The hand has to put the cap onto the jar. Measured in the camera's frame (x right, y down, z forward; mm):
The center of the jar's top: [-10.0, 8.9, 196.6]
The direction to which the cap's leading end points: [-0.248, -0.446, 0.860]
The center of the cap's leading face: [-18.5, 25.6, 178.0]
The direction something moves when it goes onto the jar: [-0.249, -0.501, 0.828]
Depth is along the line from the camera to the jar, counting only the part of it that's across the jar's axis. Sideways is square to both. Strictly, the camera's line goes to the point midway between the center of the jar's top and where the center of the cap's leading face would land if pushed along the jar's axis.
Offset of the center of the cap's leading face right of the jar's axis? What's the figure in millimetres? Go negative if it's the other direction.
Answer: -15.0

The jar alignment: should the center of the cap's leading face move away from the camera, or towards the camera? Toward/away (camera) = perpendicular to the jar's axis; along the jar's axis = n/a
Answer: Towards

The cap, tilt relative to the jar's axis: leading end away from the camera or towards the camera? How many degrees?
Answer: 4° away
